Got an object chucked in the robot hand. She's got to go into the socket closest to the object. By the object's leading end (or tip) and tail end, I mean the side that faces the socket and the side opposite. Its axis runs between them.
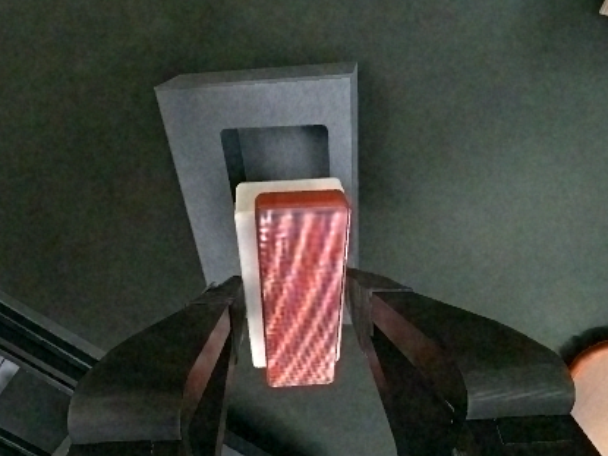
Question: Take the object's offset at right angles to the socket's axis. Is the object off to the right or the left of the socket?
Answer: It's off to the right.

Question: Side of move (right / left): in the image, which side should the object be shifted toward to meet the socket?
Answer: Left

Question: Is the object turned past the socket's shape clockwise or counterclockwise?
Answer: clockwise

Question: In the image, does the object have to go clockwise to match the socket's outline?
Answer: No.

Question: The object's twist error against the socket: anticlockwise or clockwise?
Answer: The twist error is clockwise.

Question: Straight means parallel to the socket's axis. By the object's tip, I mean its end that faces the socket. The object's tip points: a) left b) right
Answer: a

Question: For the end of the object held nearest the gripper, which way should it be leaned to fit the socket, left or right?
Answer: left

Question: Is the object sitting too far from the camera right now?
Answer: Yes

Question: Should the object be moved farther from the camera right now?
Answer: No
